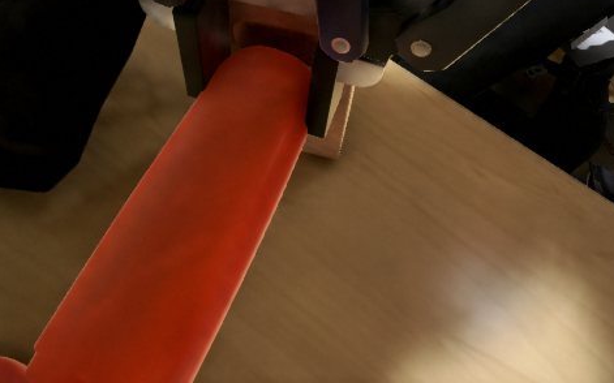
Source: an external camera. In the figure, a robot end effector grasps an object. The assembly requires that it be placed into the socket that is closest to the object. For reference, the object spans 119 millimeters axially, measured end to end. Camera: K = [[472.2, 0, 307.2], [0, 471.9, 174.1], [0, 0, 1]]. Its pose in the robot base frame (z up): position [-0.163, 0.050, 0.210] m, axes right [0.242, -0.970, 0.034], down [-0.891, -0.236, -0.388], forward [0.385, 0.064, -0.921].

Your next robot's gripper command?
Swing the object's rear end 10° right and 6° closer to the camera, pivoting on its leading end. Move the object 2 mm left and 3 mm closer to the camera. Then push it straight in.

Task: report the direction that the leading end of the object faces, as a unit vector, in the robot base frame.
[0.98, -0.19, 0.07]

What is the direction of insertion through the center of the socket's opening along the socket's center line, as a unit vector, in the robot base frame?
[1.00, 0.00, 0.00]

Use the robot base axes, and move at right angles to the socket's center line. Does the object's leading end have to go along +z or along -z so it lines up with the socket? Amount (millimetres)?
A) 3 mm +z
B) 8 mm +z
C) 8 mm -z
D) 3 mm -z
A
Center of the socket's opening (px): (283, 45)
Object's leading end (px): (285, 57)
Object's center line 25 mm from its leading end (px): (252, 117)
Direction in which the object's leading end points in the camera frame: [0.42, -0.85, 0.30]
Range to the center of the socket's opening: 16.7 cm
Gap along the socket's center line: 2 mm
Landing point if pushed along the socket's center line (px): (287, 52)
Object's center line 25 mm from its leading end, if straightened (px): (265, 119)
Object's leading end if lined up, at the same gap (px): (281, 50)
